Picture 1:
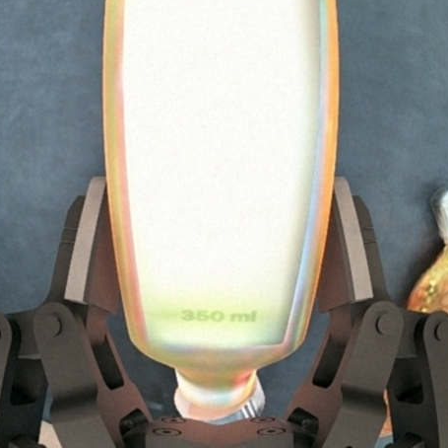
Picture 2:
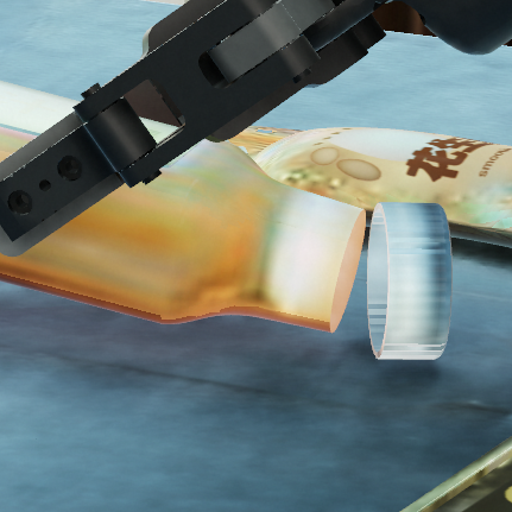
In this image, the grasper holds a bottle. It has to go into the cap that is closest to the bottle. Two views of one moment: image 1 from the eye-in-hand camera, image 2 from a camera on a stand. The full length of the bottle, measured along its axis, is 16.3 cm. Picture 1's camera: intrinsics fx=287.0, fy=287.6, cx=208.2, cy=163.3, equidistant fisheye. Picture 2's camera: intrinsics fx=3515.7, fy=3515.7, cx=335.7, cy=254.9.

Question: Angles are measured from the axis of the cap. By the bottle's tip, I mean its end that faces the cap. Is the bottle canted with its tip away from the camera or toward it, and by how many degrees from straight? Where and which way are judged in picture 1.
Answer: Tip away from the camera, 15°
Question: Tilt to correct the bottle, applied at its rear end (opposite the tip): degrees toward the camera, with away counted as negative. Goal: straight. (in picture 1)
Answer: -15°
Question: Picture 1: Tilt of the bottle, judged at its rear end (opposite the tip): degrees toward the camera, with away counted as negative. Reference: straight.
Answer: 15°
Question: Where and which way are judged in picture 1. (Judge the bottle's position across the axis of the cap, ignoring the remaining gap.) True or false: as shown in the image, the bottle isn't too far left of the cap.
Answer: True
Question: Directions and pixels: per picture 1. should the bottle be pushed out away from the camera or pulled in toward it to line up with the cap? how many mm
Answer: pushed out away from the camera, 2 mm
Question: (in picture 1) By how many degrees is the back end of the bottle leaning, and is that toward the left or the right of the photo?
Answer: 14°, toward the right.
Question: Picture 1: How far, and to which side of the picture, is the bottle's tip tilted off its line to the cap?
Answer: 14° to the left
